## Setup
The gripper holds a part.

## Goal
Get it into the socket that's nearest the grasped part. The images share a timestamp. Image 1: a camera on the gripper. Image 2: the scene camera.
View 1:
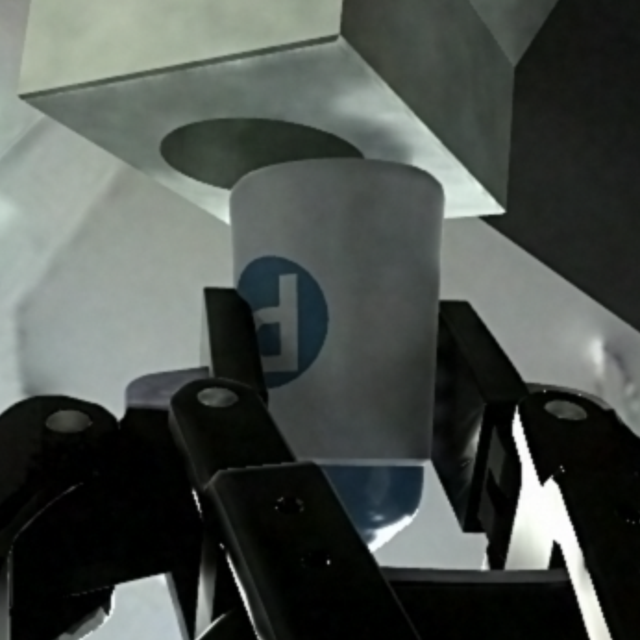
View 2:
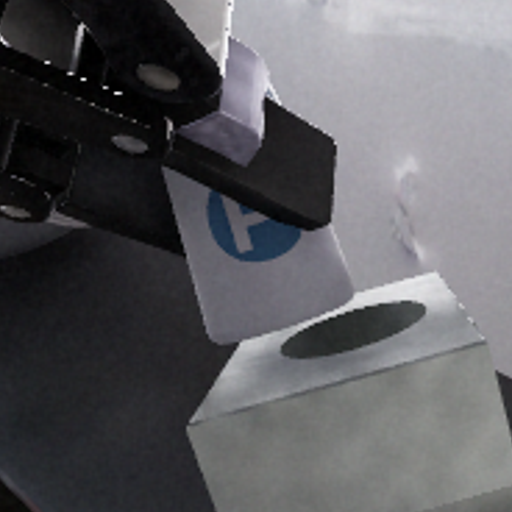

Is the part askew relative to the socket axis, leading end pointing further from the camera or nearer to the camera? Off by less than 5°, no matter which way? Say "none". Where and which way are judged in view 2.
Nearer

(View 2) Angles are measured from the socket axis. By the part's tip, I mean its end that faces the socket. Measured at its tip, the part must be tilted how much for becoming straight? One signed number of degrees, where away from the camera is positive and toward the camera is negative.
+7°

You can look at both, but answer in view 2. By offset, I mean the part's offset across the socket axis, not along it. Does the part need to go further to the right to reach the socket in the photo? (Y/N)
Y

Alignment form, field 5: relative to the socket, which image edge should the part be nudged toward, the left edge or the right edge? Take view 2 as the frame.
Right edge

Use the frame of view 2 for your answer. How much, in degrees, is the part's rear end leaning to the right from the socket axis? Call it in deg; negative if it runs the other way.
-1
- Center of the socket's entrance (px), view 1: (262, 160)
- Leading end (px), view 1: (335, 183)
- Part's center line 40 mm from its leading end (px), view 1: (334, 427)
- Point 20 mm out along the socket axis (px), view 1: (251, 272)
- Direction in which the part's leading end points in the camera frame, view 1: [0.01, -1.00, 0.09]
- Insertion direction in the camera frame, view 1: [0.11, -0.98, 0.18]
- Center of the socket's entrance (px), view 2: (353, 327)
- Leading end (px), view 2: (287, 321)
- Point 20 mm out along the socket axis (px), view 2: (329, 245)
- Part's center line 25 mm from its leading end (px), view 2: (253, 218)
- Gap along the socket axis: 5.5 mm
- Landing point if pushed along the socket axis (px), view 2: (294, 343)
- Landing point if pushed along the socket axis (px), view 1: (338, 151)

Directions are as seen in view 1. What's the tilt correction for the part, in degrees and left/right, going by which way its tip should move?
5° right

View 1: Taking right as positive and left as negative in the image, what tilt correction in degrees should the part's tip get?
5°
